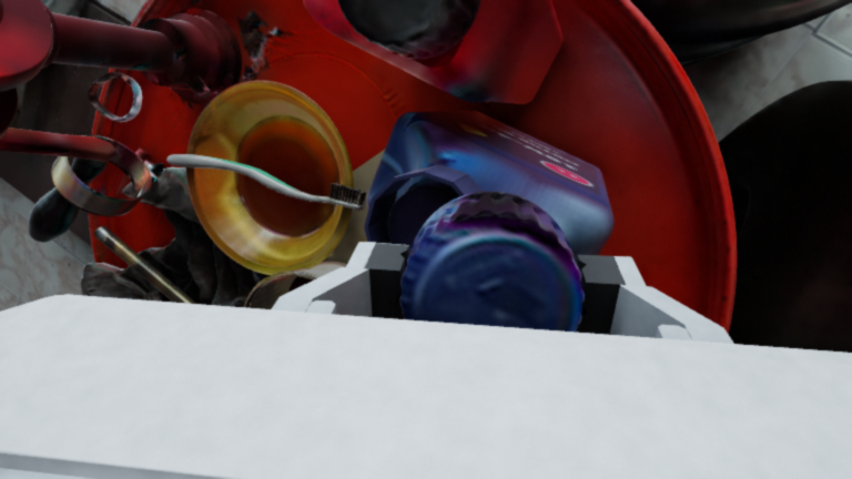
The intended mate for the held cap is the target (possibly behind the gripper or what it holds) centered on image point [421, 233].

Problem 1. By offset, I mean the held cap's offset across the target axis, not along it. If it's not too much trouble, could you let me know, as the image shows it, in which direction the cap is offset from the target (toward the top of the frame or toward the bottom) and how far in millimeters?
Toward the bottom of the frame, 5 mm
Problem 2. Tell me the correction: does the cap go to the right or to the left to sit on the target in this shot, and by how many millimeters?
To the left, 27 millimeters
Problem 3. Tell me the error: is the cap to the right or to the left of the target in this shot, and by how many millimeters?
To the right, 27 millimeters
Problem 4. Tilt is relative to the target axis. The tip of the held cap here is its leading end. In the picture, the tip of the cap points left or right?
left
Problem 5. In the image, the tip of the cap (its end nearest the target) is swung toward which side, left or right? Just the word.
left
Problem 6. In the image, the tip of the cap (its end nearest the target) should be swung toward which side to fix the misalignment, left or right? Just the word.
right
